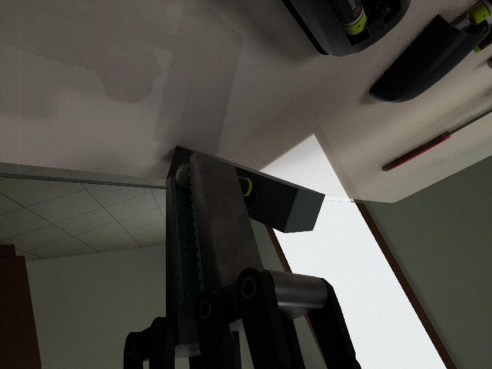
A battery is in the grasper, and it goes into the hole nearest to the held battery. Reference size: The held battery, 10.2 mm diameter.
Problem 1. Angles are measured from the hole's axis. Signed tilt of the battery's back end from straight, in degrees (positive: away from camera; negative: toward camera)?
+12°

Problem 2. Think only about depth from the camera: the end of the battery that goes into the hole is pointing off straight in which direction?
Toward the camera

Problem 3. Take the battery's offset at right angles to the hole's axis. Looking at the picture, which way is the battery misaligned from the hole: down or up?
Up

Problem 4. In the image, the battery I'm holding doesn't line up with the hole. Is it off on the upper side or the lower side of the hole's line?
upper

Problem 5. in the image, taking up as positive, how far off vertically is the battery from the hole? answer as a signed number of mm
+6 mm
